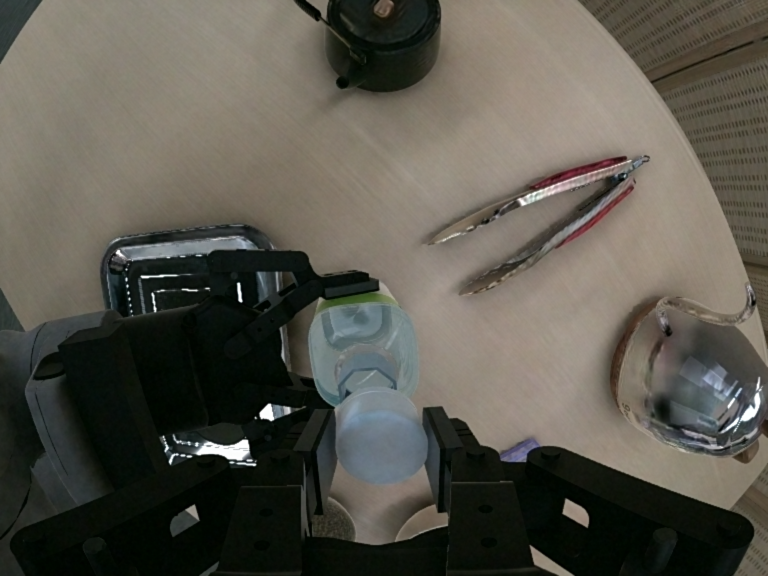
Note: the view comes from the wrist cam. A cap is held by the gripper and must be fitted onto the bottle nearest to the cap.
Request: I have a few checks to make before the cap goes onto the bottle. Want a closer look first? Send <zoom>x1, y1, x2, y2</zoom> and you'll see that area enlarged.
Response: <zoom>270, 310, 440, 480</zoom>
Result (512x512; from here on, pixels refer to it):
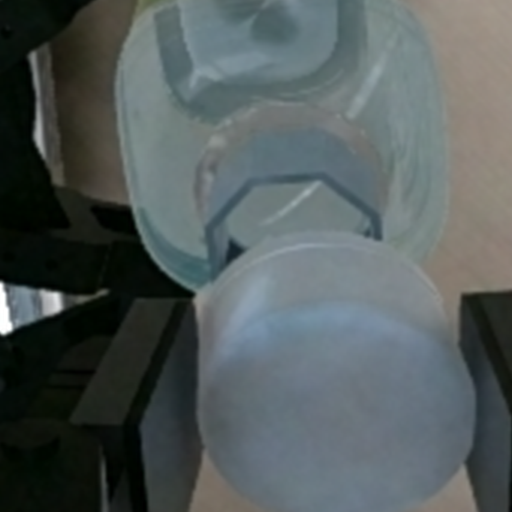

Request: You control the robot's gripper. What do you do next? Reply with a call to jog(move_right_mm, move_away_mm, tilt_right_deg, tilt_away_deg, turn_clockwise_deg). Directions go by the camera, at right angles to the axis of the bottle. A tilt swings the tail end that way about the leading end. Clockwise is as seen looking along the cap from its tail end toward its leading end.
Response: jog(-4.1, -0.4, 1, 2, 0)
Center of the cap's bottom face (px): (323, 340)
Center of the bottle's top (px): (294, 254)
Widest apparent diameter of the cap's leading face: 252 px
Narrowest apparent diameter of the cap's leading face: 210 px
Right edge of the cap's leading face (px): (449, 341)
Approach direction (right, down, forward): [-0.02, -0.19, 0.98]
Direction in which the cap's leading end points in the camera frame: [-0.01, -0.16, 0.99]
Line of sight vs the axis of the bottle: 28°
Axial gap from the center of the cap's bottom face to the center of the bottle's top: 22.9 mm
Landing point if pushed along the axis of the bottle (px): (322, 257)
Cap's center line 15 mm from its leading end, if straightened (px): (324, 409)
